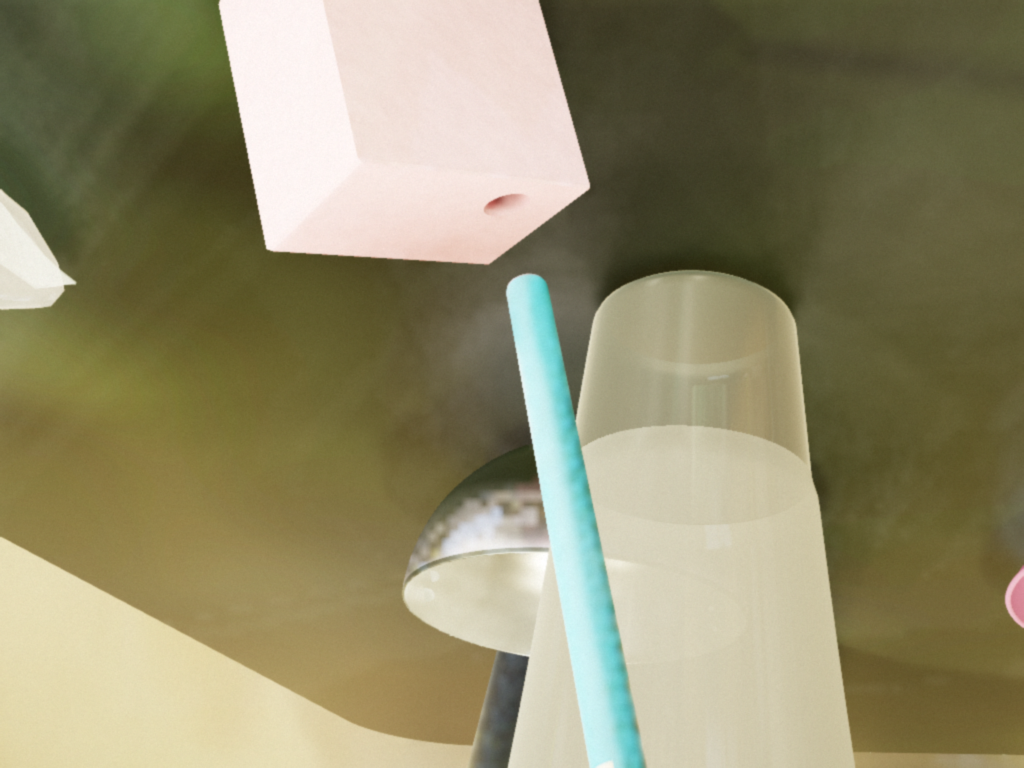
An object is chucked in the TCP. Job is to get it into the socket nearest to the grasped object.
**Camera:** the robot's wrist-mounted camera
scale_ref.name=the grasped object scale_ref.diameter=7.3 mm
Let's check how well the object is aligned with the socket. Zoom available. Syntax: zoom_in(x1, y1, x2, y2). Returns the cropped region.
zoom_in(310, 100, 680, 470)
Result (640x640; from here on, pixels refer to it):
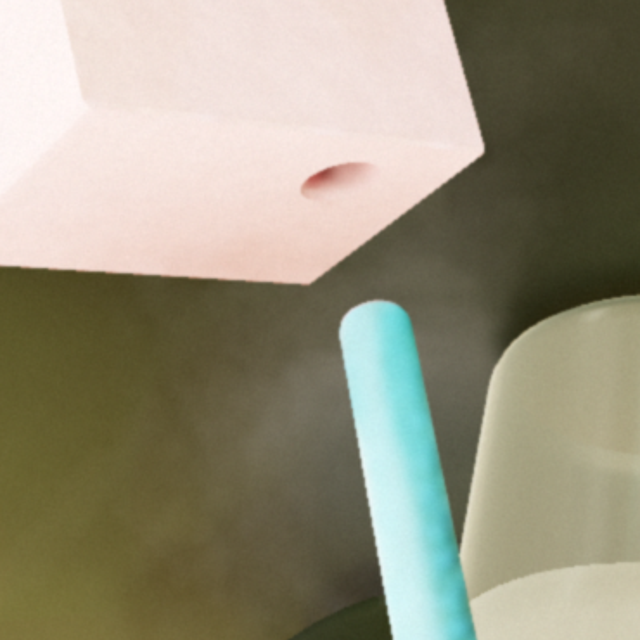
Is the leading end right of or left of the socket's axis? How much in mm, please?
left, 0.3 mm
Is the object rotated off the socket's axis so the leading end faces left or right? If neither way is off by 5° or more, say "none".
none
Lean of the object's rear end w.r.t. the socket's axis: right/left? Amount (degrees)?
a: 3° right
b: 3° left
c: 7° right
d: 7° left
b
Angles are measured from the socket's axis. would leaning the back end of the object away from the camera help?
yes
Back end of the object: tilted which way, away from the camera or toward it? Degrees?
Toward the camera, 24°
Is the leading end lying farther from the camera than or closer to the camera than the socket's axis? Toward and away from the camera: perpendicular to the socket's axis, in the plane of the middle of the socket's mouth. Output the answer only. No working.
closer
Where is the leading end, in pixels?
(374, 321)
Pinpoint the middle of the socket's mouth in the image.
(340, 181)
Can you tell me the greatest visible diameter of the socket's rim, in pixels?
83 px
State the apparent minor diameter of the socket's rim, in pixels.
34 px
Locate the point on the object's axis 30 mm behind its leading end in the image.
(418, 553)
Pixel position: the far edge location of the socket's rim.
(344, 197)
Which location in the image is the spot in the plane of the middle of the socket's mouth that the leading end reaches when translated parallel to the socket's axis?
(335, 169)
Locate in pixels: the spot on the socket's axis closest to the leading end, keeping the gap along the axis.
(379, 331)
